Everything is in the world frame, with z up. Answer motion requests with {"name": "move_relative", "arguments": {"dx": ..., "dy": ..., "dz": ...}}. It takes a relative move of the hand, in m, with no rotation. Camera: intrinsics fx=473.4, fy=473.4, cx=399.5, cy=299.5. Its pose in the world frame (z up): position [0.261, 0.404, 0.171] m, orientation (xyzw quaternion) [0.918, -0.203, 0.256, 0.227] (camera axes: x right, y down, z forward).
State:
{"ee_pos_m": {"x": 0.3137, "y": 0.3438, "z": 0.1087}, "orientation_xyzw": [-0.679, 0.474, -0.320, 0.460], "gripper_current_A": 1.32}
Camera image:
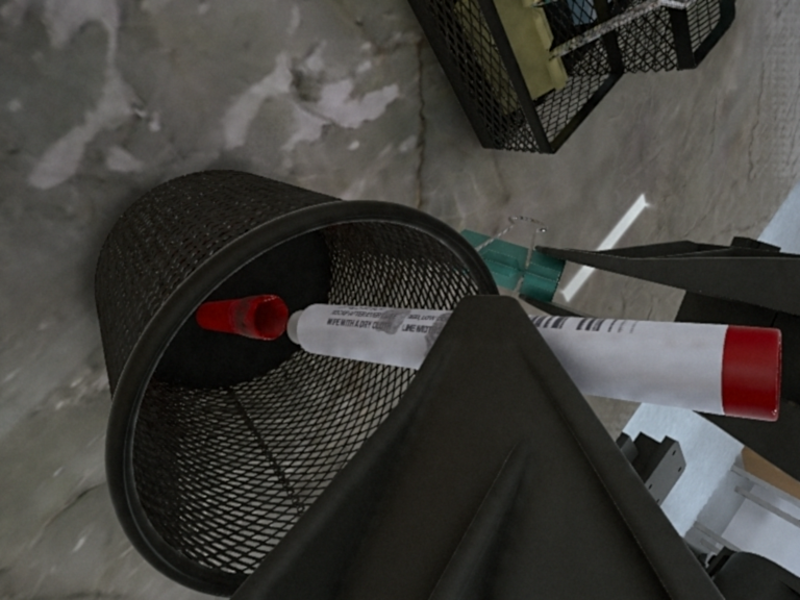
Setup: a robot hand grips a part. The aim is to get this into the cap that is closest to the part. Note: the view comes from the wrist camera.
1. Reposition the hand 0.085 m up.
{"name": "move_relative", "arguments": {"dx": 0.0000, "dy": 0.0000, "dz": 0.0850}}
